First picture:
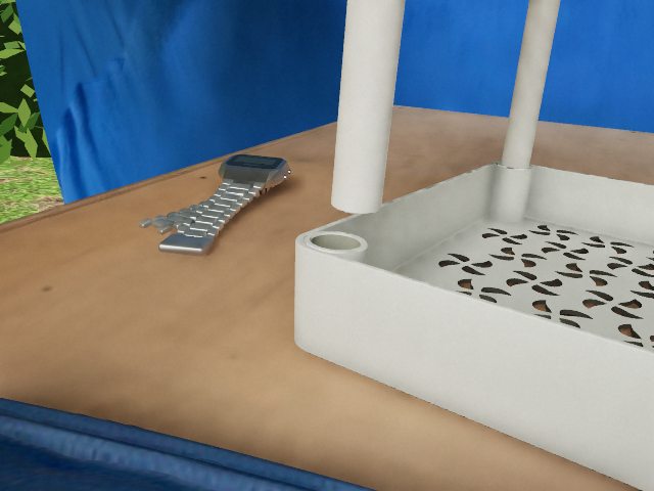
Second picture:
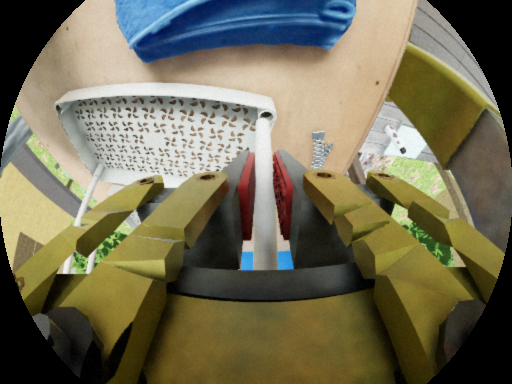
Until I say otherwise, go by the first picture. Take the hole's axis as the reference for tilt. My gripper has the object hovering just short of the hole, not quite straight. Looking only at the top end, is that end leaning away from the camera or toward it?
Toward the camera.
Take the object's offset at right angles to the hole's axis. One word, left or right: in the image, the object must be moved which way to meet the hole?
left
